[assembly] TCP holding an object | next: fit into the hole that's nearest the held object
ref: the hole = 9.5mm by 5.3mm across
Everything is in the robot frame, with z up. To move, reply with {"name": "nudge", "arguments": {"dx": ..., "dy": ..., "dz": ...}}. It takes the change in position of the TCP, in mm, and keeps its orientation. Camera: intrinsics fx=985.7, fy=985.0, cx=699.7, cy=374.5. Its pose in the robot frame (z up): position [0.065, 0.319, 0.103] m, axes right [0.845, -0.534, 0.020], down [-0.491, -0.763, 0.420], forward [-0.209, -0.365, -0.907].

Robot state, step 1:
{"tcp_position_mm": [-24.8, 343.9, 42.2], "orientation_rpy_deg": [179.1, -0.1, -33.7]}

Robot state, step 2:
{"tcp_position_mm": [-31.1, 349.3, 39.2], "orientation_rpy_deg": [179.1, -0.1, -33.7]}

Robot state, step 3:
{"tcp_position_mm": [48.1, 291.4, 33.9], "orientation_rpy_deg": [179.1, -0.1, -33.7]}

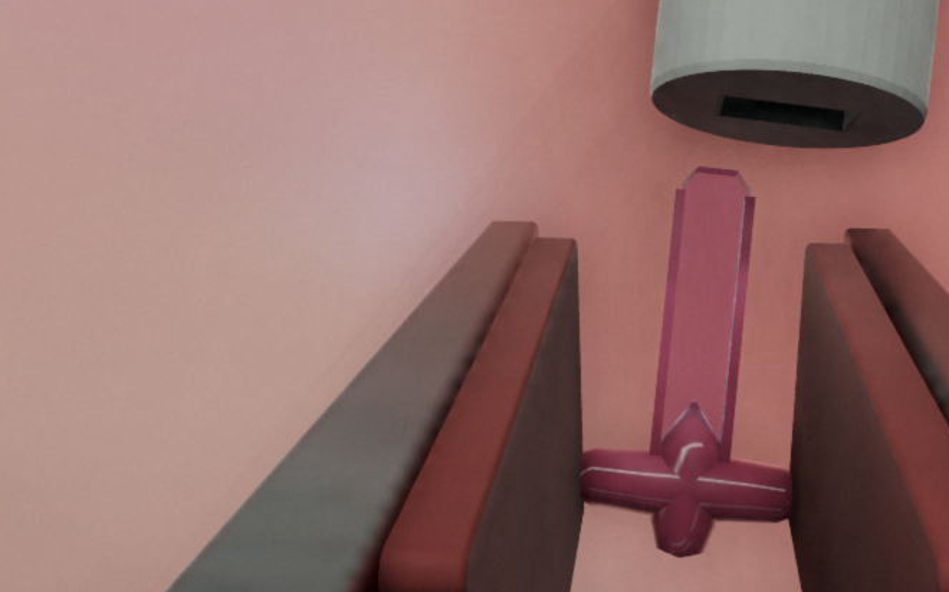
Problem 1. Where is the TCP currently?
[48.1, 291.4, 33.9]
